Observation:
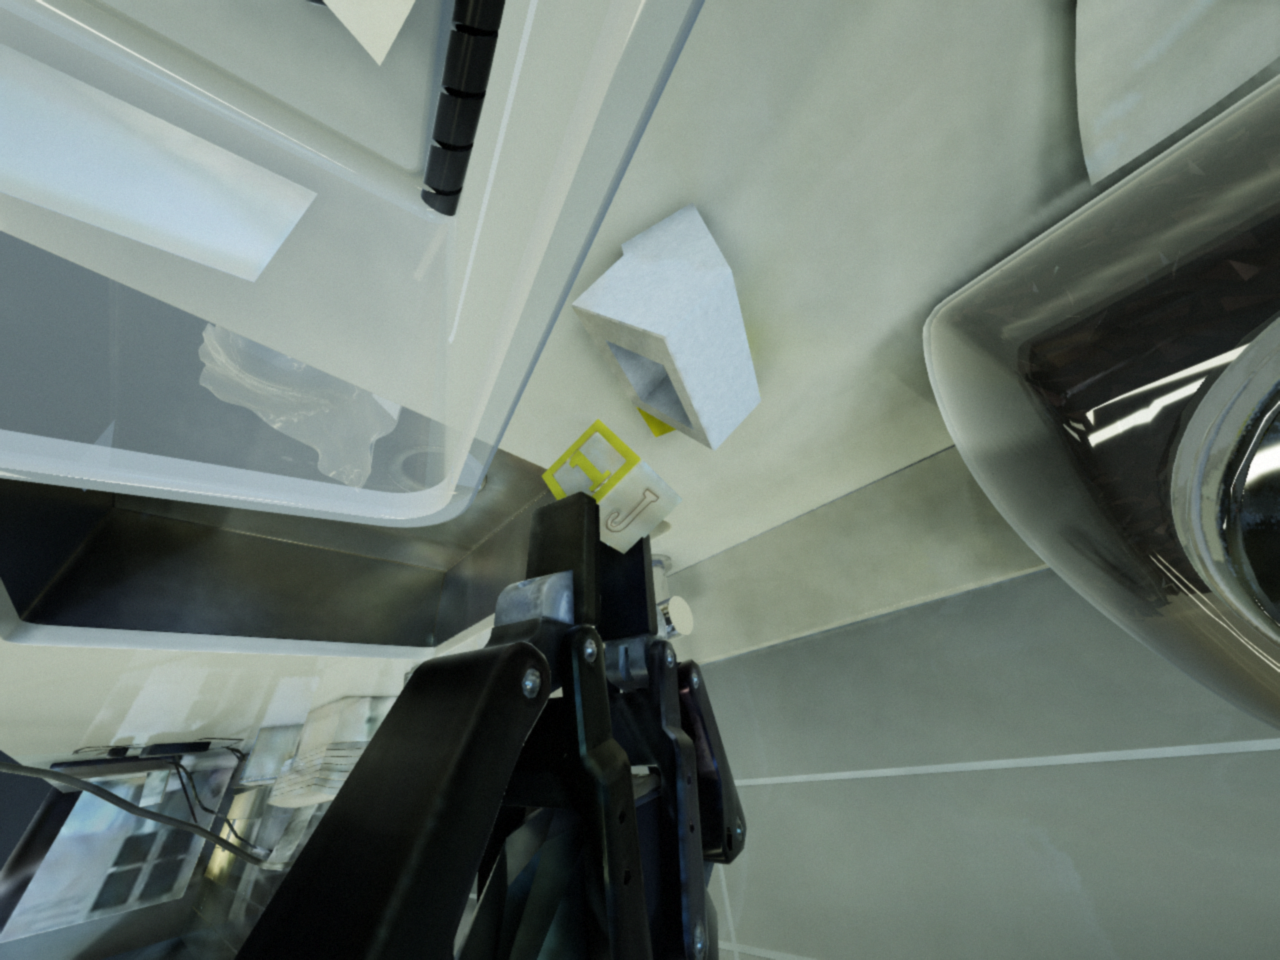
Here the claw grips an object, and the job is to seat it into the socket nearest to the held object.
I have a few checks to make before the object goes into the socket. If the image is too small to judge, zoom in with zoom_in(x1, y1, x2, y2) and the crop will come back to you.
zoom_in(540, 240, 870, 570)
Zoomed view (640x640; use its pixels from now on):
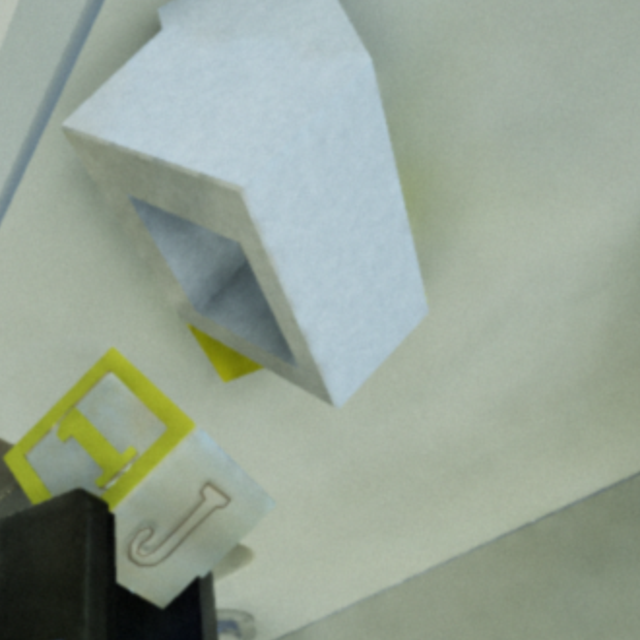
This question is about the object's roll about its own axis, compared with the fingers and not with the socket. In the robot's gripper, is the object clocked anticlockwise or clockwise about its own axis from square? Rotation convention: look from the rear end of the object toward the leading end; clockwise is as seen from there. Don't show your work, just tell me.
Anticlockwise
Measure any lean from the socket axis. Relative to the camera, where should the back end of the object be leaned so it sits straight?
Toward the camera
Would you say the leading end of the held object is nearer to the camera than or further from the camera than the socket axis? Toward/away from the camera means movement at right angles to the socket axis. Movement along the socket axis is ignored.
Nearer
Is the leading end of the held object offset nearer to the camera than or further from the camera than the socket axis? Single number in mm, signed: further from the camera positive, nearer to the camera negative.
-12.1
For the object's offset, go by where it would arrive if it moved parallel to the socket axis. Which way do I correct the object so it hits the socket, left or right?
left
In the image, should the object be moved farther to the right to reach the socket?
No
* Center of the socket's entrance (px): [214, 283]
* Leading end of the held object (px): [196, 425]
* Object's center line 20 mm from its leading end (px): [121, 504]
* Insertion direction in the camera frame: [0.68, -0.72, 0.12]
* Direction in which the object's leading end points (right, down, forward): [0.69, -0.72, -0.03]
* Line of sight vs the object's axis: 89°
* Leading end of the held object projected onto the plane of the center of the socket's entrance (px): [288, 329]
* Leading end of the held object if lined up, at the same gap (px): [126, 371]
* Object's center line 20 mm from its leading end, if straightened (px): [120, 504]
